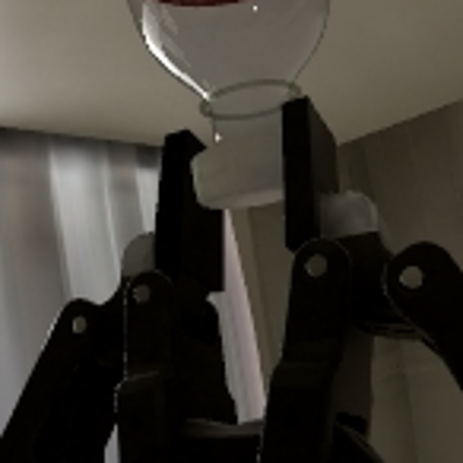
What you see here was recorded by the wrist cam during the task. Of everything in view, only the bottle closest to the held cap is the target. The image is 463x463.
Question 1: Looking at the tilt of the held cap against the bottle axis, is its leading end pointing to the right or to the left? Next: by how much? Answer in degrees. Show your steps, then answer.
Leading end at [246, 153]
10 mm back along its center line: [252, 191]
If it were straight, that would be at [253, 191]
The difference has a component of 0.3 px to the left
At about 4.01 px/mm, that's 0.3 / 4.01 = 0.1 mm
Its back end leans asin(0.1 / 10) = 1° that way, so its leading end points to the right
Final answer: right, 1°
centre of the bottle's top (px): [257, 138]
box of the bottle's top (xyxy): [215, 123, 299, 151]
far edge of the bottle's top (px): [258, 149]
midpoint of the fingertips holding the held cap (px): [248, 133]
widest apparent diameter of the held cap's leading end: 112 px
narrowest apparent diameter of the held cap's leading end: 27 px
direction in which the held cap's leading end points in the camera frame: [-0.15, -0.96, 0.25]
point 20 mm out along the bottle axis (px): [270, 213]
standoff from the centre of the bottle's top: 4.6 mm
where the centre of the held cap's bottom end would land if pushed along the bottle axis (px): [243, 136]
